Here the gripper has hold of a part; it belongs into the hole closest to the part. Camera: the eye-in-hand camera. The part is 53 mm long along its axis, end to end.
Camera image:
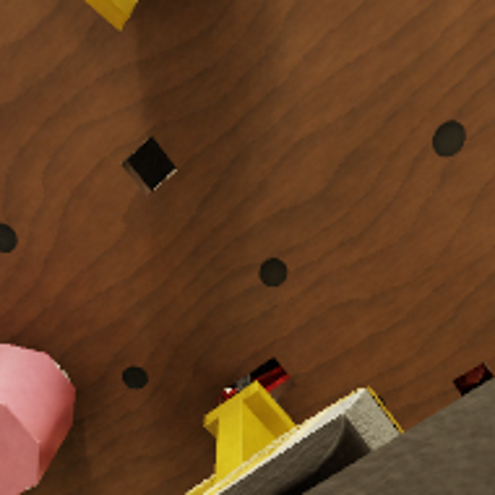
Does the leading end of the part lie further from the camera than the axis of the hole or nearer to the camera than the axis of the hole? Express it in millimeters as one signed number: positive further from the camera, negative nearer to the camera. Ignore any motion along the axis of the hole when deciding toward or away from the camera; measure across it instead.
1.9
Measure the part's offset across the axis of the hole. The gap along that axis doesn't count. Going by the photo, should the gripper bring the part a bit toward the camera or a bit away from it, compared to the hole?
A bit toward the camera, 1.9 mm.
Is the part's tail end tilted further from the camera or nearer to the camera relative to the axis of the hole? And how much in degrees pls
Further, 2.6°
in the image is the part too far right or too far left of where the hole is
too far right
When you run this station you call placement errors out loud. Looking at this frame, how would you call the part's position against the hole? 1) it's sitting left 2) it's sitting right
2
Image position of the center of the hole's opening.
(254, 392)
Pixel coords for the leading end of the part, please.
(262, 401)
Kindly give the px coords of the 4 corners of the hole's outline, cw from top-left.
(212, 399), (274, 356), (296, 384), (235, 424)
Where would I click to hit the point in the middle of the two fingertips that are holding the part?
(271, 485)
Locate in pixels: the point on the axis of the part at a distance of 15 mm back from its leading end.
(264, 436)
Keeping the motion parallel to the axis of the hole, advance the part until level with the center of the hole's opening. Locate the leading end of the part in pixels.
(262, 399)
